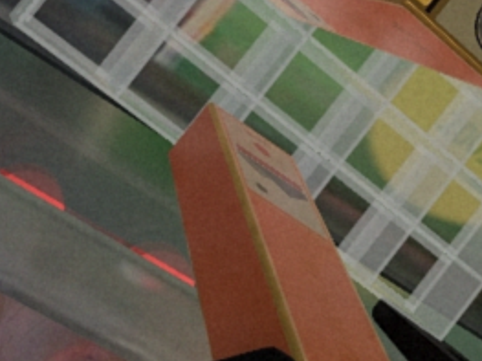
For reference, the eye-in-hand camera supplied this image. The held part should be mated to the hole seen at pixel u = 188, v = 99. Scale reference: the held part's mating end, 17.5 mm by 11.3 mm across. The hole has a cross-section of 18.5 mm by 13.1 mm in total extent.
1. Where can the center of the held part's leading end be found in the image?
(231, 155)

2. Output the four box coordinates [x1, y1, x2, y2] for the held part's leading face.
[165, 98, 295, 210]

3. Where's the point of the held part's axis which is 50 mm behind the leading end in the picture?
(293, 334)

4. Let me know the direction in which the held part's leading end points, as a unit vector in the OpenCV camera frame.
[-0.19, -0.36, 0.91]

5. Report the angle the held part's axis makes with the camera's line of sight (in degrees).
26°

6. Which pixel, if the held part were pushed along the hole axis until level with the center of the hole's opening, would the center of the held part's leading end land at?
(214, 139)

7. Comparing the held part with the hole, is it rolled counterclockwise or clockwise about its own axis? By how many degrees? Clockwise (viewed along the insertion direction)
counterclockwise, 3°

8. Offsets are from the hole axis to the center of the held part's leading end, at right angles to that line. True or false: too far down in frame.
True

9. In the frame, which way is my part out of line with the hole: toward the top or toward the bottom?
bottom

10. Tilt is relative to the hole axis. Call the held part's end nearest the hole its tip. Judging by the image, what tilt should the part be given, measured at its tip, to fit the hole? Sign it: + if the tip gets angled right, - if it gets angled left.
-6°

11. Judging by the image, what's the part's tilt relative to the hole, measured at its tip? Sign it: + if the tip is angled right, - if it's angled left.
6°

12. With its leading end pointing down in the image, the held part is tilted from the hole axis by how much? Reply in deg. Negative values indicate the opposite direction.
-10

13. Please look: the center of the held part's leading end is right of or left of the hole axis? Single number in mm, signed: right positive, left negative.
4.3

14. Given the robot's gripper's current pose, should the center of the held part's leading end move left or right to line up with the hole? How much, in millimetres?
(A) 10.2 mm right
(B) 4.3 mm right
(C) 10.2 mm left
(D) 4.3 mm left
D
